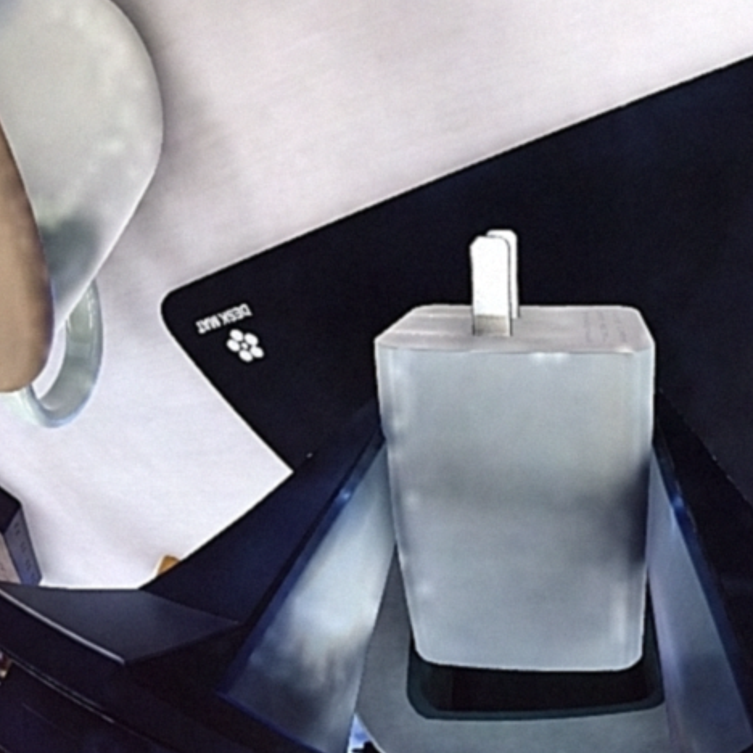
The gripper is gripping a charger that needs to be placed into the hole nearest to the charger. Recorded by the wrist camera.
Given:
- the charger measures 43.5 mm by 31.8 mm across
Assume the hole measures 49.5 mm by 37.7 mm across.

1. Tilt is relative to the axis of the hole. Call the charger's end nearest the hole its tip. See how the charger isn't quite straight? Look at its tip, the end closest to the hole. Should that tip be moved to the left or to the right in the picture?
Right
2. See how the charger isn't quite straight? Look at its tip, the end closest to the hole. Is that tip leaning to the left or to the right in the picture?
Left
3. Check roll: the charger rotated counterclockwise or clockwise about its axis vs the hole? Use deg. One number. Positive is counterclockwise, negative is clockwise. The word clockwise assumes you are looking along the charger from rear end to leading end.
-4
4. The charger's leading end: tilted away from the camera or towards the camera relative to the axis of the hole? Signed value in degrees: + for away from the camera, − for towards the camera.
-24
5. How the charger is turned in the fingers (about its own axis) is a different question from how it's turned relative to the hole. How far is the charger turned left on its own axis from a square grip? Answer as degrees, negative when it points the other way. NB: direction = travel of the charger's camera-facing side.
0
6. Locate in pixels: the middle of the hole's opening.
(536, 632)
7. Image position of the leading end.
(532, 621)
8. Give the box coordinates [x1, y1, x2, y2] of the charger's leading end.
[411, 571, 646, 671]
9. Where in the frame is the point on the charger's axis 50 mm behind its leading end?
(521, 412)
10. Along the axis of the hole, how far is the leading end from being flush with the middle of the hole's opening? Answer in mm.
7.0 mm
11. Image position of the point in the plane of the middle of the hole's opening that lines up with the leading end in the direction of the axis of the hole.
(535, 632)
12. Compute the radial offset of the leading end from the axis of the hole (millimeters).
0.4 mm
